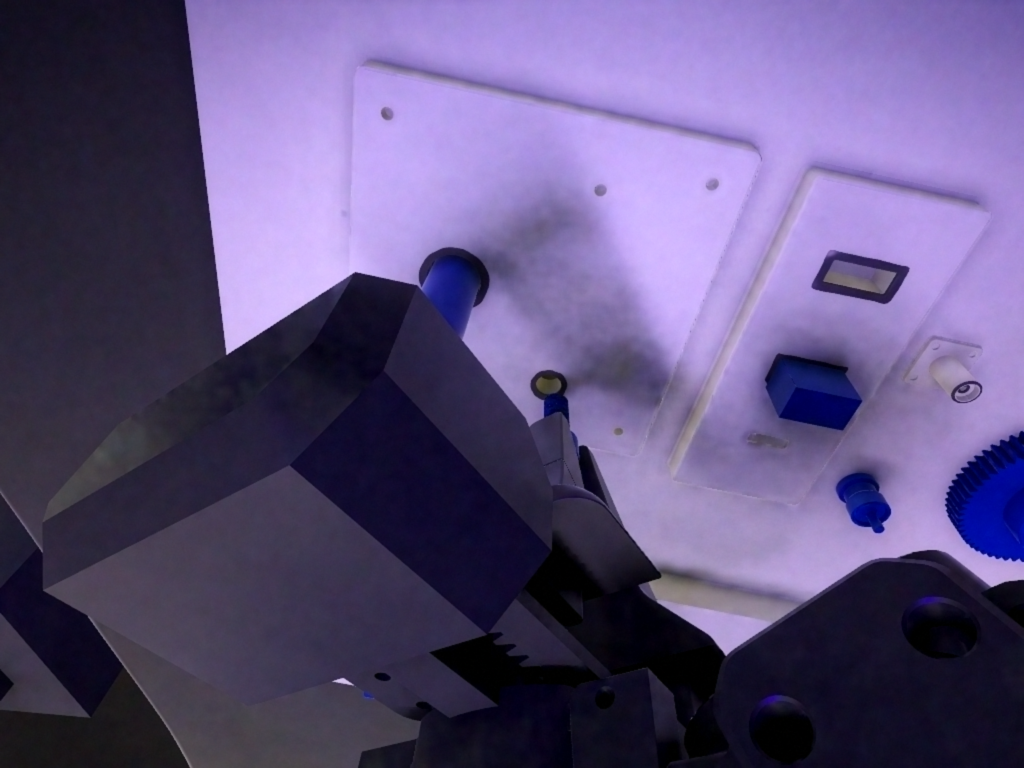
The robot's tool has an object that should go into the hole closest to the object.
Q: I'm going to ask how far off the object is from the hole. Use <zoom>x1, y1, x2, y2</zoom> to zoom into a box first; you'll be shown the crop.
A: <zoom>500, 340, 600, 440</zoom>
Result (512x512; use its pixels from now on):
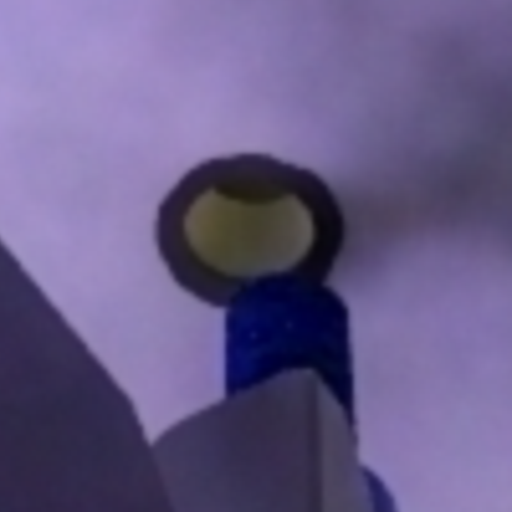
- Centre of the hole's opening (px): (248, 233)
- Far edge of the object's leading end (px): (283, 365)
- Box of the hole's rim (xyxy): [183, 180, 314, 286]
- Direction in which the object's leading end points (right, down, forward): [0.04, -0.59, 0.80]
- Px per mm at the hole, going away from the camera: 12.1
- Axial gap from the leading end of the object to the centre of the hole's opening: 5.4 mm
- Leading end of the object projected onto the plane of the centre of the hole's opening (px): (289, 269)
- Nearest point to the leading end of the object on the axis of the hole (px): (245, 280)
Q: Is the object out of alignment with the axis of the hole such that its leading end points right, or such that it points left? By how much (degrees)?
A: Left, 3 degrees
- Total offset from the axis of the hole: 4.0 mm
